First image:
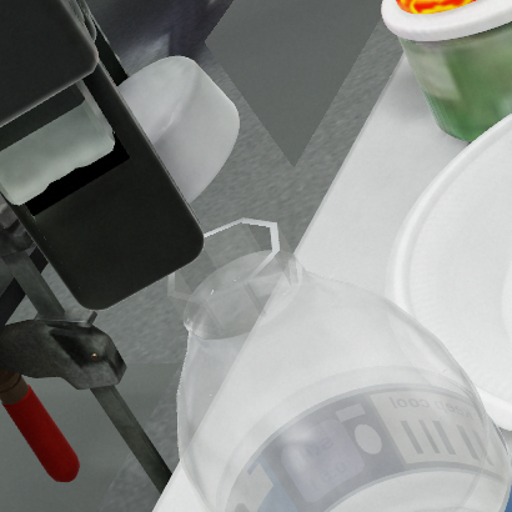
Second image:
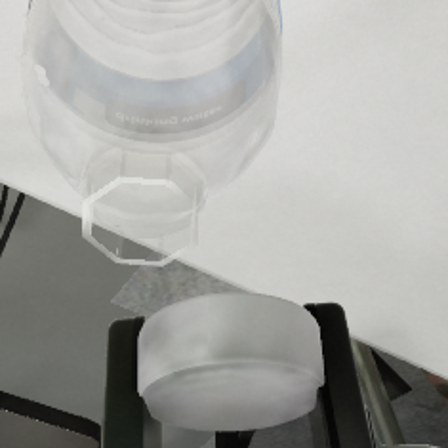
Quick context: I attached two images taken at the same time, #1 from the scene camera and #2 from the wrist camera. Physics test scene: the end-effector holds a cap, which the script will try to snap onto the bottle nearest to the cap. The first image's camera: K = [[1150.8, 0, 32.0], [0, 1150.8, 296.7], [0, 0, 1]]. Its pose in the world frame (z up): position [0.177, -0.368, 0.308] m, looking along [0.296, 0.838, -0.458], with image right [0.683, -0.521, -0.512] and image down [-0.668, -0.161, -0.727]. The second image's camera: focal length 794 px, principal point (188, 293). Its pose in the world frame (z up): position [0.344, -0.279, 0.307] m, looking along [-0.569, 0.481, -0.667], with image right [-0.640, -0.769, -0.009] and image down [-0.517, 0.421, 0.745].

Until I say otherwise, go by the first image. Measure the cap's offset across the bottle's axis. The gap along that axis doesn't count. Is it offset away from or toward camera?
Toward
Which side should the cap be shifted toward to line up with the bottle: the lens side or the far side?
the far side
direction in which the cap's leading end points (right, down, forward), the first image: [0.69, 0.60, 0.41]
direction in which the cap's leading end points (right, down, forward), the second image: [-0.03, -0.87, 0.49]
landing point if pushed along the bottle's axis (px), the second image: (224, 213)
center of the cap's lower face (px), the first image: (169, 171)
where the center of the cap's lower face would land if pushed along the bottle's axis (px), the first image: (245, 299)
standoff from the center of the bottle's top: 29 mm
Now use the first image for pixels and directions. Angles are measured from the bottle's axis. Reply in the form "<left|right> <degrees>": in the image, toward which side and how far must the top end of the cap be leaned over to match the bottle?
right 13
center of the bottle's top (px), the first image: (222, 259)
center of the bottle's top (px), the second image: (143, 223)
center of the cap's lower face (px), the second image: (228, 333)
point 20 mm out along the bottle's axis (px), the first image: (173, 177)
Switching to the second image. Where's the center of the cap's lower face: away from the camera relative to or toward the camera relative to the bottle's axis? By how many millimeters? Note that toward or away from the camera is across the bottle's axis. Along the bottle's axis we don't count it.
3 mm toward
